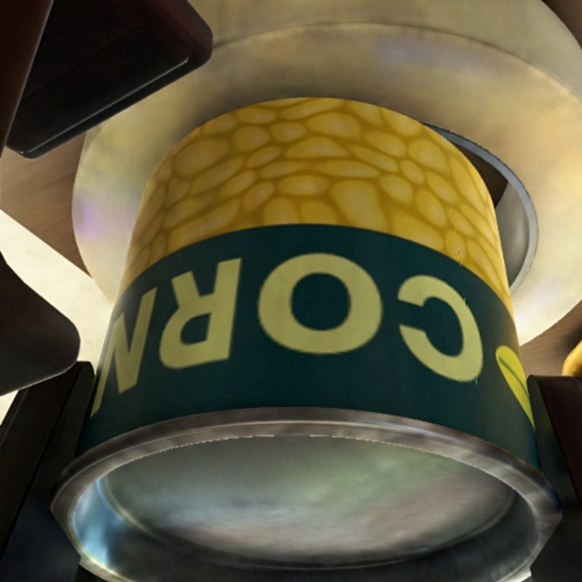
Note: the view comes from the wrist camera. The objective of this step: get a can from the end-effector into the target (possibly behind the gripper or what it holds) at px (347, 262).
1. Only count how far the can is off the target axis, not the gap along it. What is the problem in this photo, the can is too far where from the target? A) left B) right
A
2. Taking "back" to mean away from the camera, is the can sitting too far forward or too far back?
too far forward
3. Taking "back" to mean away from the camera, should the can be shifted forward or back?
back
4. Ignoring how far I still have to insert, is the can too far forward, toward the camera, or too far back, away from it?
It's too far forward.
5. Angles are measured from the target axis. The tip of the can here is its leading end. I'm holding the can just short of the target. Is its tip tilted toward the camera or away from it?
Away from the camera.
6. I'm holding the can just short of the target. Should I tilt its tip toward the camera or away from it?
Toward the camera.
